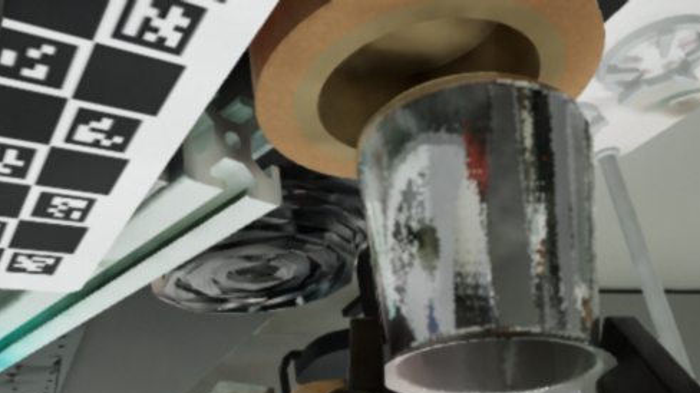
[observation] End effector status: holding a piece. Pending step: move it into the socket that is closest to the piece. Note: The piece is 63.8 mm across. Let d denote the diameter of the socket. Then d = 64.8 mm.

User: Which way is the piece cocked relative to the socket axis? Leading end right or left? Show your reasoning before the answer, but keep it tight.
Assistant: Leading end at x=469, y=137
50 mm back along its center line: x=482, y=304
If it were straight, that would be at x=510, y=307
The difference has a component of 26.8 px left
At about 4.08 px/mm, that's 26.8 / 4.08 = 6.6 mm
Its rear end leans asin(6.6 / 50) = 8° that way, so its leading end points right
=> right
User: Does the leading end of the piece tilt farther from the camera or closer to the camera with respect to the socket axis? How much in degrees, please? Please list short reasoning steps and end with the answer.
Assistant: If it were straight, the piece would be seen about 61° from end-on
It's seen about 55° from end-on
Its rear end leans 61 - 55 = 6° closer to the camera, so its leading end points farther from the camera
=> farther, 6°
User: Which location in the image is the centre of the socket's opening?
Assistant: x=428, y=96
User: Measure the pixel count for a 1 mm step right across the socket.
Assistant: 3.5
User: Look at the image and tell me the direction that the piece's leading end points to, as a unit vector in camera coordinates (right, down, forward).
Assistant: [0.01, -0.90, 0.43]
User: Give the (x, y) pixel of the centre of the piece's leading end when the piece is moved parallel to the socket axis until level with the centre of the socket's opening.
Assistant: x=456, y=88
